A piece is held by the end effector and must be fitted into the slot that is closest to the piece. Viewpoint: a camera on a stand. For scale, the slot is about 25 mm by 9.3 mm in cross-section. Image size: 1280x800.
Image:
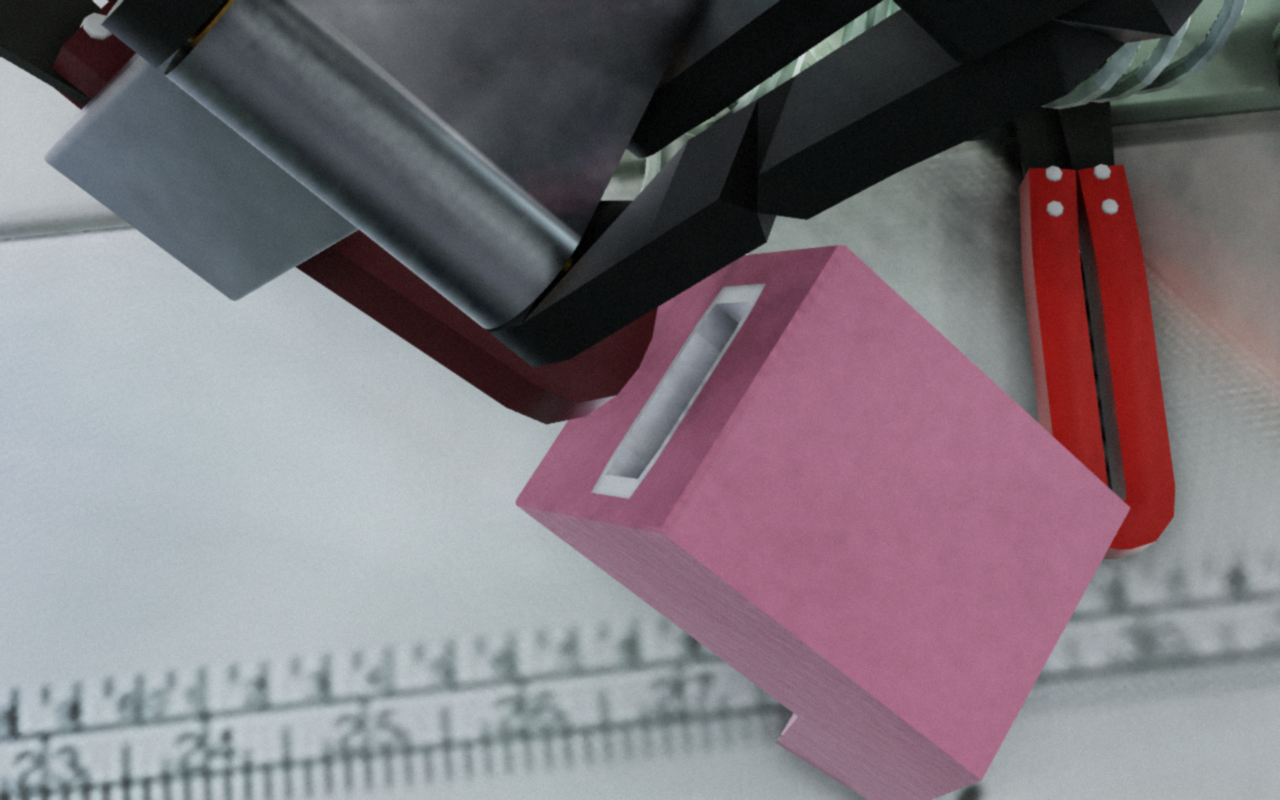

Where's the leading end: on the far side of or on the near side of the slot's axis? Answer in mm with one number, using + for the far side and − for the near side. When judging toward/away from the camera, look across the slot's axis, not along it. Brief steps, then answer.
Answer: Leading end at (629,363), slot at (678,388)
Gap along the axis ≈ 6.9 mm
Pushed straight in, it lands at (672,399)
Its miss has a component of 2.5 px to the near side
Scale that way ≈ 3.4 px/mm
Offset = 2.5 / 3.4 = 0.7 mm
Answer: -0.7
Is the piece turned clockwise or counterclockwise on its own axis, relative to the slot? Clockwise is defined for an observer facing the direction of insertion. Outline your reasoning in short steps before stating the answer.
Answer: Across its leading end, its midline runs from (607,414) to (651,315)
Matched to the slot, that would run from (597,418) to (661,309)
So it's rolled about 20° counterclockwise
Answer: counterclockwise
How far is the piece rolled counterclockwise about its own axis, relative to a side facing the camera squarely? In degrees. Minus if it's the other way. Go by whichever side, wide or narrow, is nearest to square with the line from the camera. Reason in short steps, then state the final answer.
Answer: Across its leading end, its midline runs from (607,414) to (651,315)
Square to the camera, that would run from (592,417) to (666,310)
So it's rolled about 35° counterclockwise
Answer: 35
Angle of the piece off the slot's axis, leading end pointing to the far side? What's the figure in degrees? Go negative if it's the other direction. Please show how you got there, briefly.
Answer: If it were straight, the piece would be seen about 69° from end-on
It's seen about 75° from end-on
Its back end leans 75 - 69 = 6° to the far side, so its leading end points to the near side
Answer: -6
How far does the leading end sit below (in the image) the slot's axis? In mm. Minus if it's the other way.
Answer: 1.4
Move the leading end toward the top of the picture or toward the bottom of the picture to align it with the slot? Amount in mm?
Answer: 1.4 mm up
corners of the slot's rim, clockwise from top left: (713,303), (753,301), (640,479), (603,474)
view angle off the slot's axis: 67°
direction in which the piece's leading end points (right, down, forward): [0.79, 0.54, 0.28]
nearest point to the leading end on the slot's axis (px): (635,353)
